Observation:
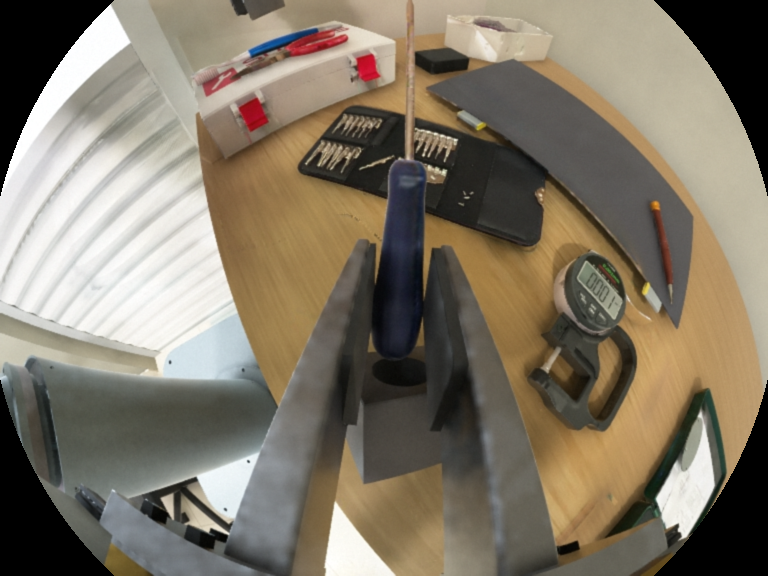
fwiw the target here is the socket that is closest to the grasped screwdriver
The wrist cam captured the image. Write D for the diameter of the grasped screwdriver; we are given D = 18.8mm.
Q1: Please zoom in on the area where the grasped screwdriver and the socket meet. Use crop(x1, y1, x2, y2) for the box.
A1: crop(250, 200, 530, 480)
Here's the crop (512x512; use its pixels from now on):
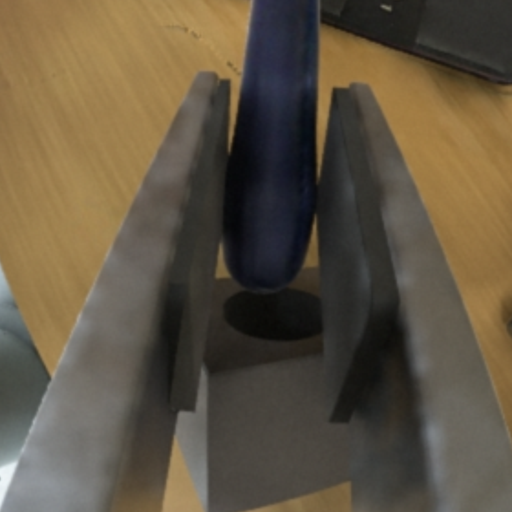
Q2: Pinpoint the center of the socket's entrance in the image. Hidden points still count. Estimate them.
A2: (277, 311)
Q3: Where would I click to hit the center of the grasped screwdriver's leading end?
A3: (261, 283)
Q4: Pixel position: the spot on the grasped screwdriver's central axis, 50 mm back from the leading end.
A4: (277, 41)
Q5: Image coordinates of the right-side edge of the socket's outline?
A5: (333, 313)
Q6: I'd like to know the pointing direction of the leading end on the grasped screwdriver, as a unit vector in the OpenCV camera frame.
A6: [-0.05, 0.96, 0.28]
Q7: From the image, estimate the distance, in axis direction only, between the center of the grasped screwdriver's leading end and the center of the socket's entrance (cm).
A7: 0.29 cm
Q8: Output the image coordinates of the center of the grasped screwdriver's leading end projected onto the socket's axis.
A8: (278, 298)
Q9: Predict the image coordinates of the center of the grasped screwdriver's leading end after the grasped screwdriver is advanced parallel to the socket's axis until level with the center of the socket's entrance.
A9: (260, 295)
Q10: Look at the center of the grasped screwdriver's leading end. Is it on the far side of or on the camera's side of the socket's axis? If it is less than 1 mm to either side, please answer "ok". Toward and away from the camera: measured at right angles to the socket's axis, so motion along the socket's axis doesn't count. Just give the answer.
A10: far side
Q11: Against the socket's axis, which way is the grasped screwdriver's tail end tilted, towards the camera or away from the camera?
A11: towards
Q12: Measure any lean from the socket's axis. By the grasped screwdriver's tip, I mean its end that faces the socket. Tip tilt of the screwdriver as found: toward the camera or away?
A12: As found, the tip is tilted 4° away from the camera.
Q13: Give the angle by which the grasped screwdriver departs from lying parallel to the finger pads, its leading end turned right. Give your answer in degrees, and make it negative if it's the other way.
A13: 1
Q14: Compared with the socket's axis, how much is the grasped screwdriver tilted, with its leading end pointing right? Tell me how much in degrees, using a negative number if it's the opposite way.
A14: -1
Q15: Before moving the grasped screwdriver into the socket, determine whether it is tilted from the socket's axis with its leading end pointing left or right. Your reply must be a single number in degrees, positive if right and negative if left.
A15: -1
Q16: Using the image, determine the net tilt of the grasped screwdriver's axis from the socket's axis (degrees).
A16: 5°
